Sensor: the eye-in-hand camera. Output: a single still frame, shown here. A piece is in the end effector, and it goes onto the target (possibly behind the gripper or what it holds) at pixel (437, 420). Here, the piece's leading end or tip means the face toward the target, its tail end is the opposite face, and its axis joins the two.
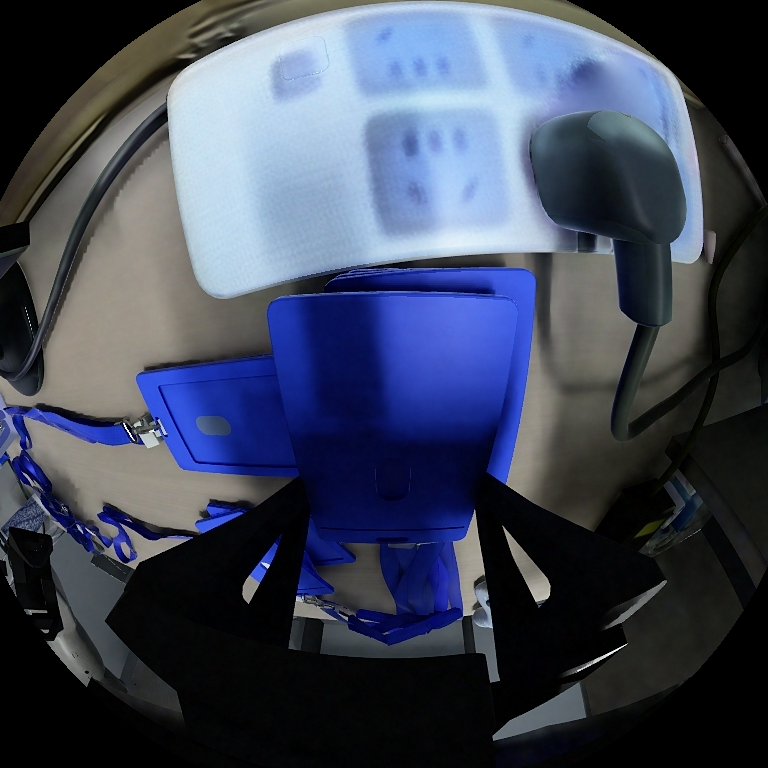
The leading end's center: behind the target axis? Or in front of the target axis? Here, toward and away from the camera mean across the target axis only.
Behind
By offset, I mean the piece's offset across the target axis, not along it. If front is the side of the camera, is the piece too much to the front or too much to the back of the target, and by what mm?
Too much to the back, 2 mm.
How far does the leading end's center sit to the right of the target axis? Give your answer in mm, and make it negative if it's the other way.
-17
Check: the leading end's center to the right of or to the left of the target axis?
Left
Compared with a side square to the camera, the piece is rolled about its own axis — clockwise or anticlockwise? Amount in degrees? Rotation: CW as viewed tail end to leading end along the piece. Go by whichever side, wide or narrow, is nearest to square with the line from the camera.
Clockwise, 1 deg
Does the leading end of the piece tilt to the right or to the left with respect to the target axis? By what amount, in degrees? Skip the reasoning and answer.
Left, 1 deg
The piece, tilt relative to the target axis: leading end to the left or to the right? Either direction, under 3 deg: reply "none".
none
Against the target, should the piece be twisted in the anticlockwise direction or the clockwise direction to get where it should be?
anticlockwise
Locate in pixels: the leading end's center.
(393, 452)
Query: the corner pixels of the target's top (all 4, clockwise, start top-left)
(319, 280), (537, 268), (502, 500), (366, 512)
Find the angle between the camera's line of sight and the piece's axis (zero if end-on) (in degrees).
41 deg
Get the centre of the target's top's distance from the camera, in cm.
11.2 cm
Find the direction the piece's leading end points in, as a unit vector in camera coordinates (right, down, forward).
[0.01, -0.47, 0.88]
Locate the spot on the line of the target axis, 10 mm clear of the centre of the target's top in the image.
(441, 437)
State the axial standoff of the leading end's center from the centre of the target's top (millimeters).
13 mm
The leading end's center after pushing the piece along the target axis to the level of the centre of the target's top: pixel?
(393, 430)
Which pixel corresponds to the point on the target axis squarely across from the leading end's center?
(442, 442)
